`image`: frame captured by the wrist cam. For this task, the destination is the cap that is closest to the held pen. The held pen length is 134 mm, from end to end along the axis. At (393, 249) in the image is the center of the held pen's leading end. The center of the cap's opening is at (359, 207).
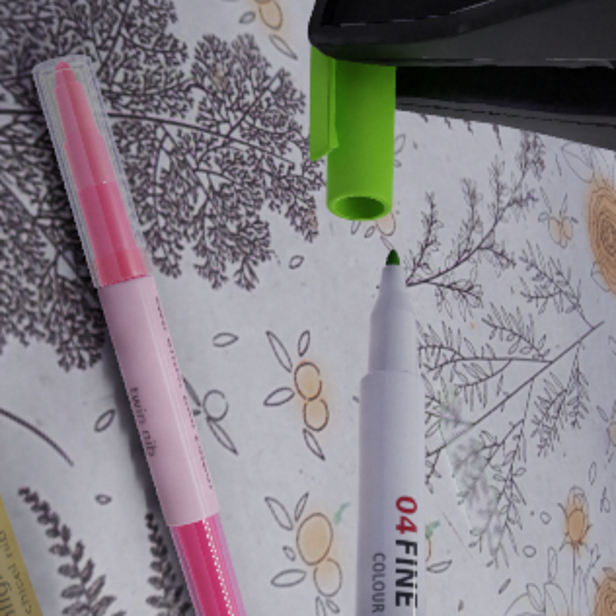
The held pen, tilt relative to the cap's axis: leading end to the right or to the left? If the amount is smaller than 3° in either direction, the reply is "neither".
neither
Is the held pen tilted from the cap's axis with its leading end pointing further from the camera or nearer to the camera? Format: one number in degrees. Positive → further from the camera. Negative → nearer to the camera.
+7
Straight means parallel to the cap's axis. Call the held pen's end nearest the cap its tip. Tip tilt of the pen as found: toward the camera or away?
As found, the tip is tilted 7° away from the camera.
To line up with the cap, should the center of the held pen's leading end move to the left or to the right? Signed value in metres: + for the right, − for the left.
-0.0058
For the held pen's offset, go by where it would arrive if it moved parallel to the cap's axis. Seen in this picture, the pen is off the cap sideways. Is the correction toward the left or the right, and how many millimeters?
Toward the left, 5.8 mm
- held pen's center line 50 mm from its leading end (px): (390, 547)
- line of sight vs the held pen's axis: 61°
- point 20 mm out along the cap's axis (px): (356, 321)
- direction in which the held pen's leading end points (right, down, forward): [0.02, -0.93, 0.35]
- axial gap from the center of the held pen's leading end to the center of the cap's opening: 0.0074 m
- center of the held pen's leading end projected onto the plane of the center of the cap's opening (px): (393, 208)
